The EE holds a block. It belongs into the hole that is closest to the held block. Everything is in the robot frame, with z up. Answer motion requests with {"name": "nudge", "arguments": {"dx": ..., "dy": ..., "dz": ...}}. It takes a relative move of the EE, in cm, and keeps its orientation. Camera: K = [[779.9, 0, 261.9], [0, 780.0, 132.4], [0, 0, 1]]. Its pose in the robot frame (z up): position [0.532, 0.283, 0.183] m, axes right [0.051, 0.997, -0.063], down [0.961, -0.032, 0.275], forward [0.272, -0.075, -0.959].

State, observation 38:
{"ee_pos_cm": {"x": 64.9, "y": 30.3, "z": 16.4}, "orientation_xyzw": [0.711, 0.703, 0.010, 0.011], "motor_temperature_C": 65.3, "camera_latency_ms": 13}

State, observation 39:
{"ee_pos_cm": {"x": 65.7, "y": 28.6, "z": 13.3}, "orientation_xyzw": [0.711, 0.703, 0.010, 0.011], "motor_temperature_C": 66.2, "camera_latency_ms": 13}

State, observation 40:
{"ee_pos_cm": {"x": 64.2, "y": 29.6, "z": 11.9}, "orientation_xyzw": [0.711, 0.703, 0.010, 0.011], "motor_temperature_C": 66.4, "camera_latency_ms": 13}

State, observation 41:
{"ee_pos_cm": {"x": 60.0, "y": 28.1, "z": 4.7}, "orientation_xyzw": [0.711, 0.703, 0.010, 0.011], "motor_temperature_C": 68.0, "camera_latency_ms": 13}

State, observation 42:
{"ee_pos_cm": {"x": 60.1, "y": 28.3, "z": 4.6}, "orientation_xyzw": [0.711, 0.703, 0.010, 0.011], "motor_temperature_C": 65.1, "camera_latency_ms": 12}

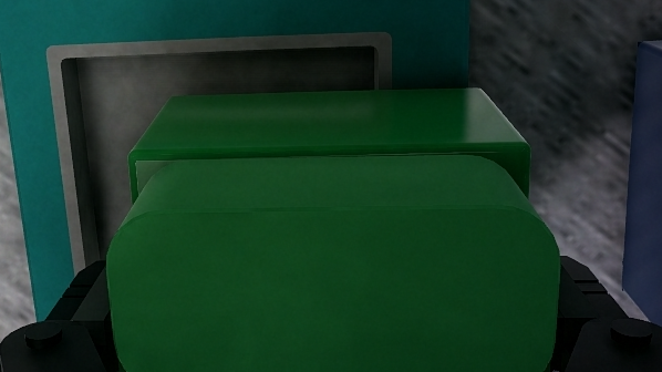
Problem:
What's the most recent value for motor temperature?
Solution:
65.1 C
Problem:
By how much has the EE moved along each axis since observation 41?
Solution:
{"x": 0.1, "y": 0.2, "z": -0.1}
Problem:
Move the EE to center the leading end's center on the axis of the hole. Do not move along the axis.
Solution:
{"name": "nudge", "arguments": {"dx": -0.8, "dy": -2.1, "dz": 0.0}}
